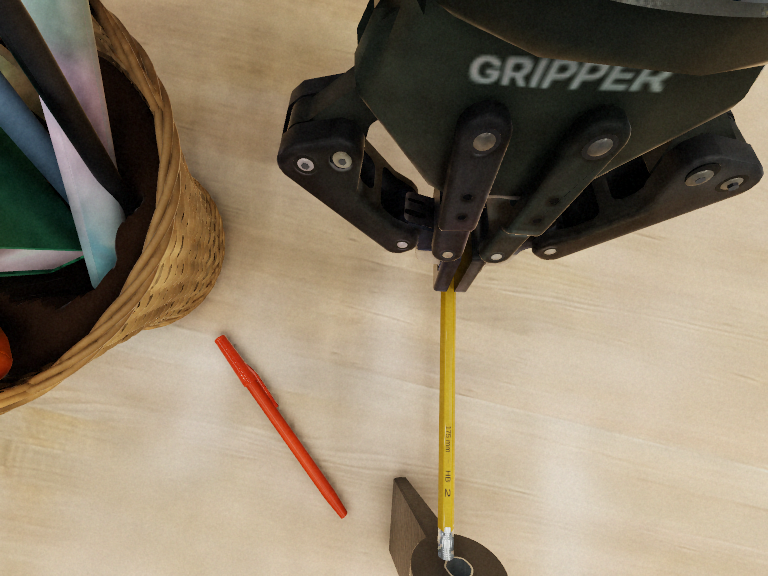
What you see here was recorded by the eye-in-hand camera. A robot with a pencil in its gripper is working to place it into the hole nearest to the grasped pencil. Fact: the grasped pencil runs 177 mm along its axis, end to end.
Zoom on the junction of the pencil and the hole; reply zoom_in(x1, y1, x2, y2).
zoom_in(390, 466, 500, 576)
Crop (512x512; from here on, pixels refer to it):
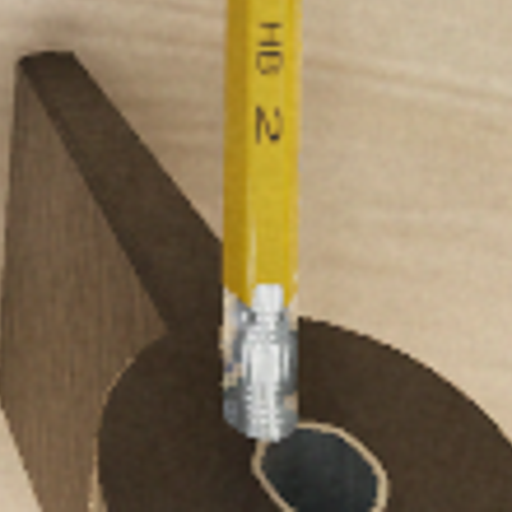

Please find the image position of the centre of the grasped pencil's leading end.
[260, 413]

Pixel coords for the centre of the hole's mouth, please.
[320, 473]

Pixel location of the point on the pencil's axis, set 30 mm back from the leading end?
[262, 100]

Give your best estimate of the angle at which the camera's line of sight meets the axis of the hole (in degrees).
52.9°

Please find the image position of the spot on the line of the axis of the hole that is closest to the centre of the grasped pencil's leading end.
[322, 425]

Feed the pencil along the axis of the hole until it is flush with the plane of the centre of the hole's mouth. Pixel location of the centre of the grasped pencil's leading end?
[257, 461]

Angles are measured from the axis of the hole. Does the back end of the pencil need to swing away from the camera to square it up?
No

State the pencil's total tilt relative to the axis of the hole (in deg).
5.1°
